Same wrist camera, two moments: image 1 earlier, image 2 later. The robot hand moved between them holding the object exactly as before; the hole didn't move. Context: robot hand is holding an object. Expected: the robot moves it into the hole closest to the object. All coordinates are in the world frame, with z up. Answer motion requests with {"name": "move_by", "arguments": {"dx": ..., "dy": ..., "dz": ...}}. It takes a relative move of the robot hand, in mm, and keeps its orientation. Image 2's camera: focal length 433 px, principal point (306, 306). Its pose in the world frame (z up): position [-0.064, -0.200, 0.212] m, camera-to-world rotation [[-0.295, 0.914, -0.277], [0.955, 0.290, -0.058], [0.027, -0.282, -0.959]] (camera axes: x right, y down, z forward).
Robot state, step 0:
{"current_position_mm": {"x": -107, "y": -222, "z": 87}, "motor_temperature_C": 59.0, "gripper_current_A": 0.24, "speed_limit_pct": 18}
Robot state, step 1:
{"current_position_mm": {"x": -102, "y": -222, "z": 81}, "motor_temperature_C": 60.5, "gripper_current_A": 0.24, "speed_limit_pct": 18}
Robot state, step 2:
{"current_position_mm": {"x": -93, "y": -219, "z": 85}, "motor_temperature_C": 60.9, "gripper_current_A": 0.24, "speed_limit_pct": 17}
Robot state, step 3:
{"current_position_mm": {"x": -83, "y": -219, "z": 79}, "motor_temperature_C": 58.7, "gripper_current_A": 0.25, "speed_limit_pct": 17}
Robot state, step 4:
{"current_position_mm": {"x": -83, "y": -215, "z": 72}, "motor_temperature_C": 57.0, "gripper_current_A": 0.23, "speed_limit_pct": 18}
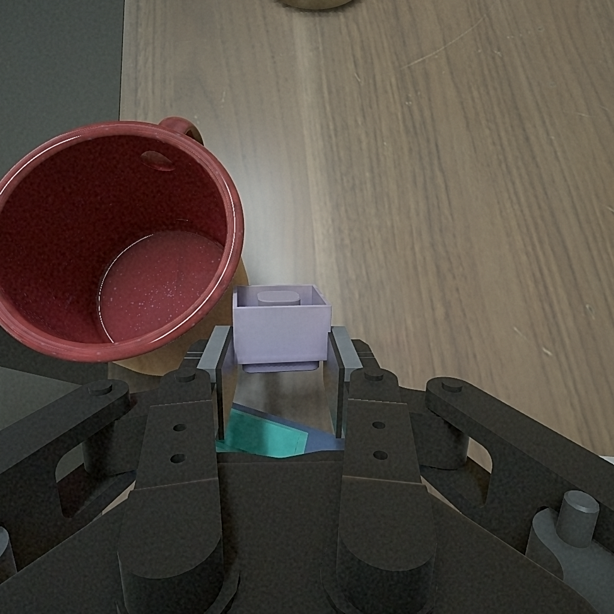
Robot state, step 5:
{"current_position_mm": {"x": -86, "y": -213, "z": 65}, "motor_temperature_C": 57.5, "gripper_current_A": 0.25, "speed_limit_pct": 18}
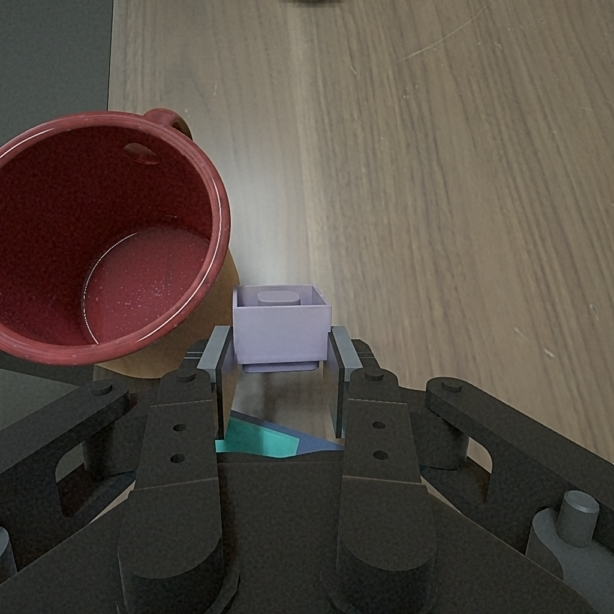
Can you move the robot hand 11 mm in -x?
{"name": "move_by", "arguments": {"dx": -11, "dy": 0, "dz": 0}}
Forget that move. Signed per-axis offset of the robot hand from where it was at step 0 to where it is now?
{"x": 21, "y": 9, "z": -22}
